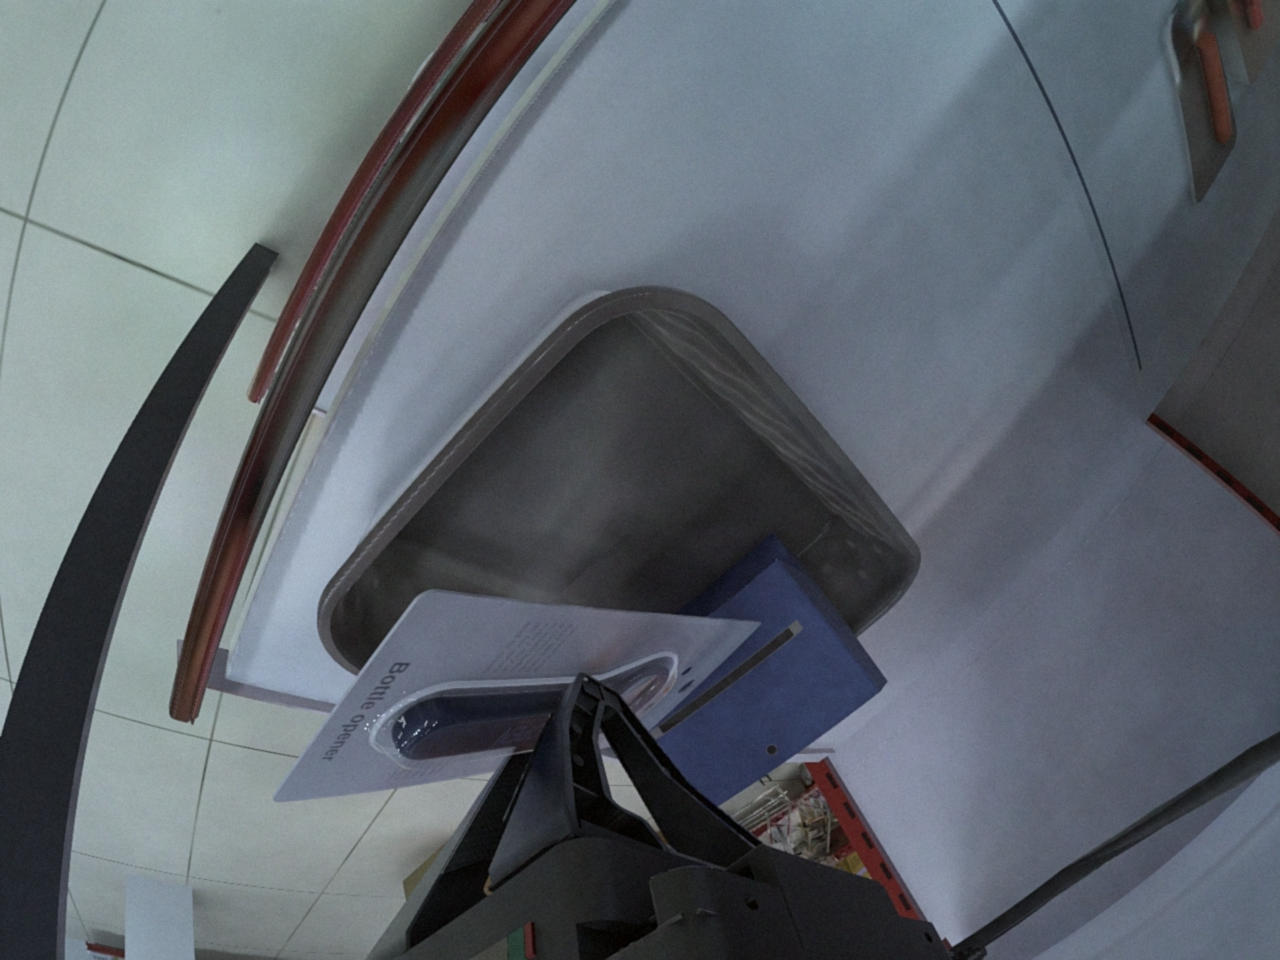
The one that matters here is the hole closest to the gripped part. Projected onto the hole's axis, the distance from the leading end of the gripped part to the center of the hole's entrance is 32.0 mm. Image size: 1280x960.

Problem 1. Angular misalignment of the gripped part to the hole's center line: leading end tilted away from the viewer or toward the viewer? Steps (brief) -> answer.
Leading end at (698, 684)
50 mm back along its center line: (634, 693)
If it were straight, that would be at (644, 693)
The difference has a component of 10.3 px away from the viewer
At about 2.8 px/mm, that's 10.3 / 2.8 = 3.7 mm
Its back end leans asin(3.7 / 50) = 4° that way, so its leading end points toward the viewer
Answer: Toward

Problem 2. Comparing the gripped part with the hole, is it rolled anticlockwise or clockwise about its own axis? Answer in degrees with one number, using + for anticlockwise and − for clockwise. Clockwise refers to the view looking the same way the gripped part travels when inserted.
5

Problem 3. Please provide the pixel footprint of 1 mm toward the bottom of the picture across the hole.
2.2

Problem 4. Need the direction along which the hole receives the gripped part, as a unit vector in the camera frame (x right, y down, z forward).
[0.43, 0.24, 0.87]

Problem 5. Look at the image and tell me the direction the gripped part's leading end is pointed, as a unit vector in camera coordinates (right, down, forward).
[0.49, 0.22, 0.84]

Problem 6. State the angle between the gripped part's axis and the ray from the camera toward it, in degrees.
25

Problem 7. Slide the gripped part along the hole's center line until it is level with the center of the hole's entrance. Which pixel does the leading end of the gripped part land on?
(723, 679)
